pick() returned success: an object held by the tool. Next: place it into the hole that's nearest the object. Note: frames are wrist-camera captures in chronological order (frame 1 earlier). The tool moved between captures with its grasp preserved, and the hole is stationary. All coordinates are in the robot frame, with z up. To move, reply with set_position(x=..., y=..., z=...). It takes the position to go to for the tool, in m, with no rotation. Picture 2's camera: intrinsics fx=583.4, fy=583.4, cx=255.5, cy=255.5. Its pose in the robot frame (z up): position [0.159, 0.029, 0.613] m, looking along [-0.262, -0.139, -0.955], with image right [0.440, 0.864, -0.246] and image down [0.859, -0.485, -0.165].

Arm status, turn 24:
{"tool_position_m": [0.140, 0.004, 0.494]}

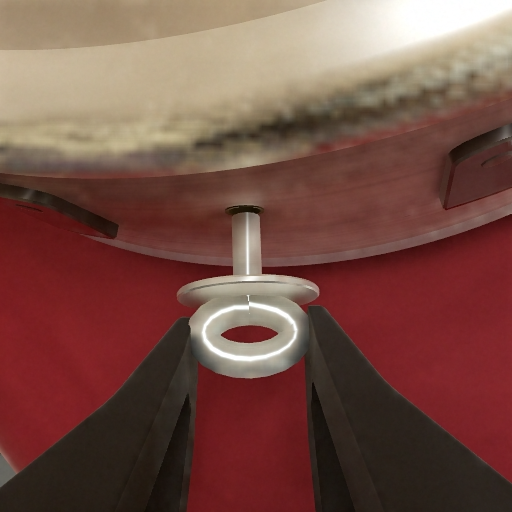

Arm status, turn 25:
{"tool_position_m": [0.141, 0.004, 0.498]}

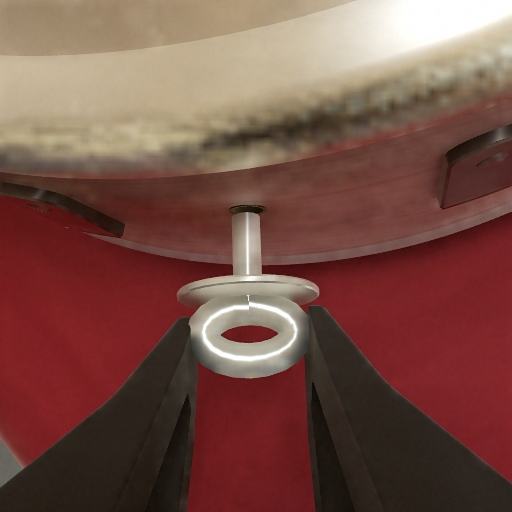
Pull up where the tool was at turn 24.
[0.140, 0.004, 0.494]
